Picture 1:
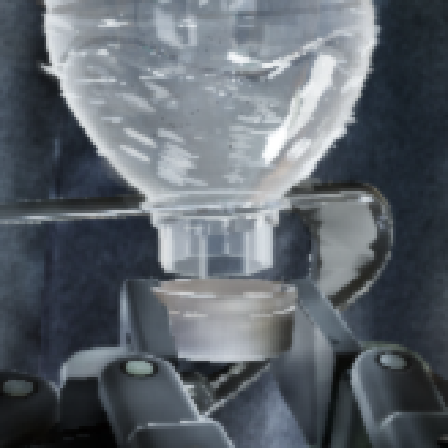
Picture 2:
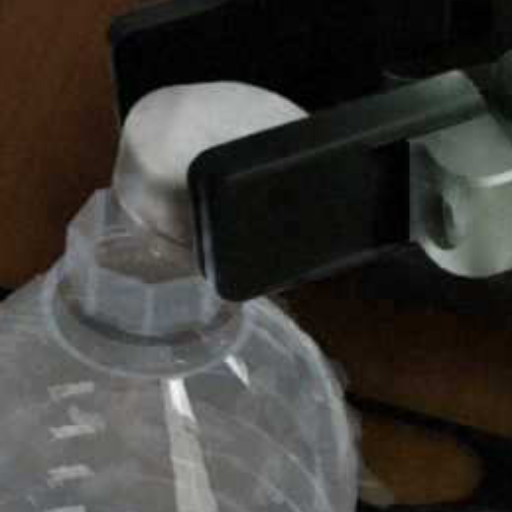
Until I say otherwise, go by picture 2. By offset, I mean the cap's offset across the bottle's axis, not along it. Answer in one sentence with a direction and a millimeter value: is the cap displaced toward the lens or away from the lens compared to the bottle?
It is displaced 4 mm away from the lens.
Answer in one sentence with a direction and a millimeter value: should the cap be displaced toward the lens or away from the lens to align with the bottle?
It should be displaced 4 mm toward the lens.
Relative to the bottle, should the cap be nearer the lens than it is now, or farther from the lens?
Nearer
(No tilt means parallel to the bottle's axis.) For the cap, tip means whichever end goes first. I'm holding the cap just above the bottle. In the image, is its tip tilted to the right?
No
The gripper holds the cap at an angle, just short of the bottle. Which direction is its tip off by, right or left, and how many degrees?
Left, 4 degrees
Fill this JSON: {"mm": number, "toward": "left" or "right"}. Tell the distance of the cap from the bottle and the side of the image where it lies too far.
{"mm": 8, "toward": "right"}
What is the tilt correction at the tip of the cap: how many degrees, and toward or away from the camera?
5° away from the camera
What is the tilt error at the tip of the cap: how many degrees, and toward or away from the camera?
5° toward the camera
